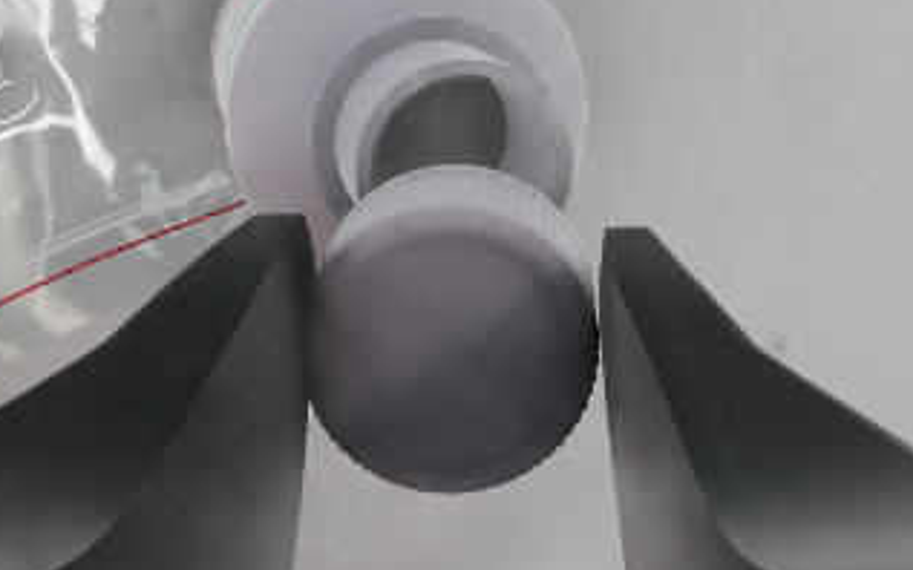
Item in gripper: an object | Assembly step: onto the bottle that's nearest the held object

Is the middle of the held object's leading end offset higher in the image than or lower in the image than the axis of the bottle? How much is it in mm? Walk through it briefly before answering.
Leading end at (455, 300), bottle at (466, 169)
Gap along the axis ≈ 3.2 mm
Pushed straight on, it lands at (450, 292)
Its miss has a component of 121.8 px down in the image
Scale that way ≈ 9.46 px/mm
Offset = 121.8 / 9.46 = 12.9 mm
Answer: 12.9 mm lower

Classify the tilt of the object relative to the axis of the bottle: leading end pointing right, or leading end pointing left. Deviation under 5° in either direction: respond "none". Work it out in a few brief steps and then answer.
Leading end at (455, 300)
20 mm back along its center line: (448, 354)
If it were straight, that would be at (496, 355)
The difference has a component of 46.7 px left
At about 10.95 px/mm, that's 46.7 / 10.95 = 4.3 mm
Its tail end leans asin(4.3 / 20) = 12° that way, so its leading end points right
Answer: Right

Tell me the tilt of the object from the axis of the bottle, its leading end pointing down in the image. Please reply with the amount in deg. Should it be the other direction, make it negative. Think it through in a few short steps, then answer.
Leading end at (455, 300)
20 mm back along its center line: (448, 354)
If it were straight, that would be at (496, 355)
The difference has a component of 2.9 px up in the image
At about 10.71 px/mm, that's 2.9 / 10.71 = 0.3 mm
Its tail end leans asin(0.3 / 20) = 1° that way, so its leading end points down in the image
Answer: 1

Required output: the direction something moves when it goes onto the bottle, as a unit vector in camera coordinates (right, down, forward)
[-0.23, -0.17, 0.96]

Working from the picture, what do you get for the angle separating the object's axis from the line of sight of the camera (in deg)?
14

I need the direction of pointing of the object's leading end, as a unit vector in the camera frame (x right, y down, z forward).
[-0.01, -0.17, 0.99]
